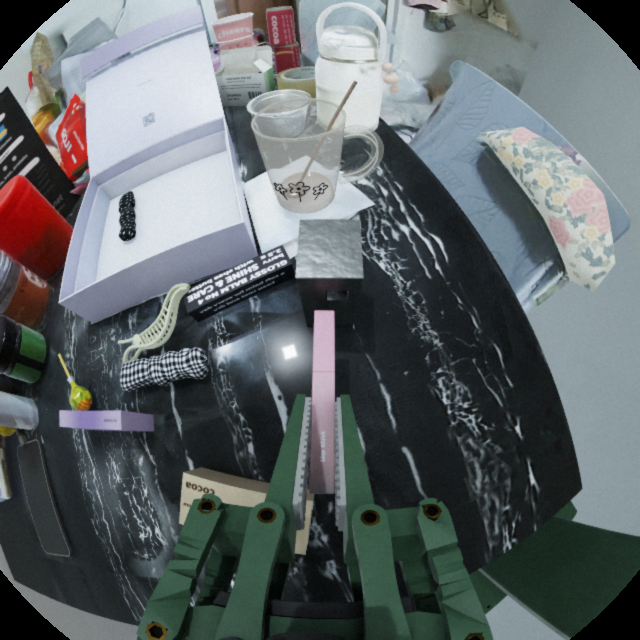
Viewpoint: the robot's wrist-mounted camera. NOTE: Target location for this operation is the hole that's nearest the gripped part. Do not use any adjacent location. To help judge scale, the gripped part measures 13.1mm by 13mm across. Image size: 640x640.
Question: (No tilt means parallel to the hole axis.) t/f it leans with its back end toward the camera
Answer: true
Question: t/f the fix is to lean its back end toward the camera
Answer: false
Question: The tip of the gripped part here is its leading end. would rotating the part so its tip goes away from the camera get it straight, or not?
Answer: no
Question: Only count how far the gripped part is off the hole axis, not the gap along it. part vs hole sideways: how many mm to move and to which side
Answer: 8.4 mm, right
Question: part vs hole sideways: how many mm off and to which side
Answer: 8.4 mm, left
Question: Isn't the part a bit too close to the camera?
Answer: No
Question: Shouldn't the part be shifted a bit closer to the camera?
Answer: Yes
